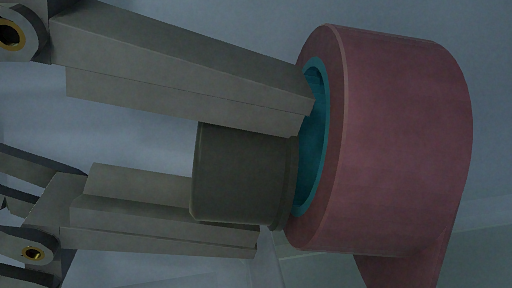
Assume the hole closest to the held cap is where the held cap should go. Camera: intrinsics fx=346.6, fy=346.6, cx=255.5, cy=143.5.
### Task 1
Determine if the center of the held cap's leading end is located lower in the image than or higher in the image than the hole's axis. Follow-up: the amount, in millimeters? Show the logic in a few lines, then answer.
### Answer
Leading end at (281, 167), hole at (301, 136)
Gap along the axis ≈ 4.7 mm
Pushed straight in, it lands at (296, 169)
Its miss has a component of 32.8 px down in the image
Scale that way ≈ 3.28 px/mm
Offset = 32.8 / 3.28 = 10.0 mm
Final answer: Lower, 10.0 mm

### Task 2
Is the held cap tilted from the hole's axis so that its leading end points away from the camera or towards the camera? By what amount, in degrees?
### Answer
0 deg

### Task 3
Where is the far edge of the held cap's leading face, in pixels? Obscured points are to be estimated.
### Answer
(270, 164)

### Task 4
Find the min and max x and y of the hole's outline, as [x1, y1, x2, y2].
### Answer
[284, 66, 326, 206]

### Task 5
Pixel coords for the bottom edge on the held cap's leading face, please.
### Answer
(275, 230)

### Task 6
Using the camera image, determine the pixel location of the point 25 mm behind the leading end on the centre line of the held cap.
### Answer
(198, 159)

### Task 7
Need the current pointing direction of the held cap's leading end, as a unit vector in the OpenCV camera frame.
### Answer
[0.99, 0.10, 0.13]

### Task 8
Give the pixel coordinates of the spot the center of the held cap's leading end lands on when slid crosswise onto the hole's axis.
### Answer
(286, 135)
